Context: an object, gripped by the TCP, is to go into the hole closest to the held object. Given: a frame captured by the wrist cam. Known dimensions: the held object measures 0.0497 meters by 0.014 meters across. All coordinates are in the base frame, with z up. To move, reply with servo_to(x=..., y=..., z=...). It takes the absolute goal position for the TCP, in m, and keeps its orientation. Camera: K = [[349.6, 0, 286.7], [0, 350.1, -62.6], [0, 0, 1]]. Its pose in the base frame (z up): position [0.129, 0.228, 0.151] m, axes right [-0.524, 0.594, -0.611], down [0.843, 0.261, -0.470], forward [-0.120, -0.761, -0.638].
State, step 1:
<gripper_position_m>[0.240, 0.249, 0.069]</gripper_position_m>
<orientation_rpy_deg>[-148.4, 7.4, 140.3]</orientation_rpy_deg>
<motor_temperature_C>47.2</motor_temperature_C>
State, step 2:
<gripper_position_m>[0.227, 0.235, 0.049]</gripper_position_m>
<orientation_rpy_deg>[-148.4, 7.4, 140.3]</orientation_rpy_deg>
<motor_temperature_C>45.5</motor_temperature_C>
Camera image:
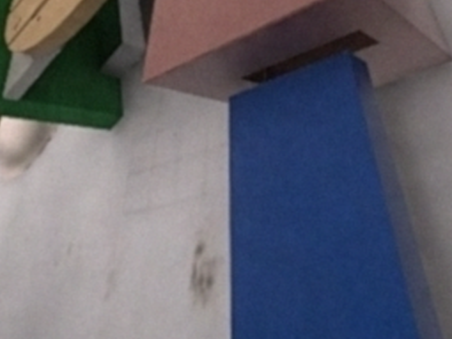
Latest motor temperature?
45.5 C

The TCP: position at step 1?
[0.240, 0.249, 0.069]
